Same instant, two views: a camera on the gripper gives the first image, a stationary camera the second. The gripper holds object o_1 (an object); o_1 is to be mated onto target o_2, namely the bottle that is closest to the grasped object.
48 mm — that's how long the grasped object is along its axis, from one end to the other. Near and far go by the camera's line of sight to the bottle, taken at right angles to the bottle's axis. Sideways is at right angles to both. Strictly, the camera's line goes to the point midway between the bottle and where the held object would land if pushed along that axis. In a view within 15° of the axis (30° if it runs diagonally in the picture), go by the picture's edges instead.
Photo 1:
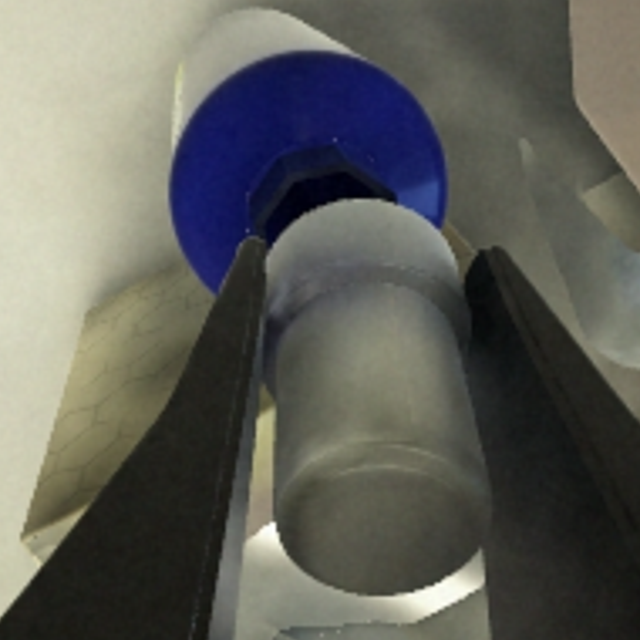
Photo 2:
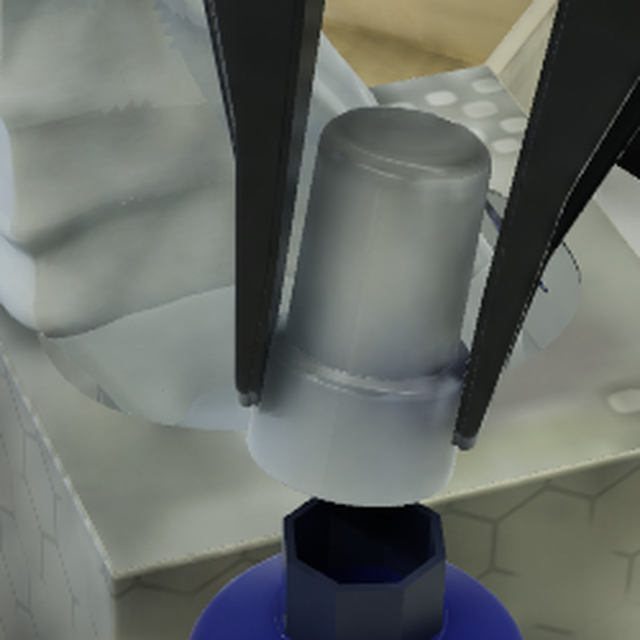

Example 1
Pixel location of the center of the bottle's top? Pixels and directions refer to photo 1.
[330, 237]

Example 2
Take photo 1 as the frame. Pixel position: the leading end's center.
[359, 287]

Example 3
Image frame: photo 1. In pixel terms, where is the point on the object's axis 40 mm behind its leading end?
[382, 478]

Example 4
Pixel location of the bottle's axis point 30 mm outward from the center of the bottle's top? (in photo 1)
[366, 306]

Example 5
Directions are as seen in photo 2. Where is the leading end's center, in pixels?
[349, 455]

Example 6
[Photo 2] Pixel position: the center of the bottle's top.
[363, 537]

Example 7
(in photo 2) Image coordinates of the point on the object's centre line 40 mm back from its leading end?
[396, 189]

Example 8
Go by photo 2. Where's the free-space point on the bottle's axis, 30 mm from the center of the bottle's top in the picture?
[370, 364]

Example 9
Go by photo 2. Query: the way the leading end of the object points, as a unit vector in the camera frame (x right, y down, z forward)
[-0.16, 0.86, 0.49]

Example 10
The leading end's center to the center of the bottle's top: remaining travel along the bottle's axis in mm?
10.5 mm

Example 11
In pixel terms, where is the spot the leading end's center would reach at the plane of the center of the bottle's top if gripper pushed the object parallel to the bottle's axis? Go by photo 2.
[347, 514]

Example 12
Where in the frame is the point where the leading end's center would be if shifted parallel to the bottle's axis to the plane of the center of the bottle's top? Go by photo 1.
[347, 265]

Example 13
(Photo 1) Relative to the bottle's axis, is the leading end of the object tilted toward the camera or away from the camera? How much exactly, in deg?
Toward, 7.5 degrees

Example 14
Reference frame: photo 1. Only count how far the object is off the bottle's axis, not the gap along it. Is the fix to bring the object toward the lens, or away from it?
Toward the lens, 5.3 mm.

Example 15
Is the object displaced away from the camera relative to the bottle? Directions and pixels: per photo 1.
Yes

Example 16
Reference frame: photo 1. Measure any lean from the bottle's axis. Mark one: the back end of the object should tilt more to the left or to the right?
right

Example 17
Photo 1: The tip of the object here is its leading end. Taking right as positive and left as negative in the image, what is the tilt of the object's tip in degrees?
10.6°

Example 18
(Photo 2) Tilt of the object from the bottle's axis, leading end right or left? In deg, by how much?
Left, 6.9 degrees

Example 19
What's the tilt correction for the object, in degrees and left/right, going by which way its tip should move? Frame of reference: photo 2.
6.9° right
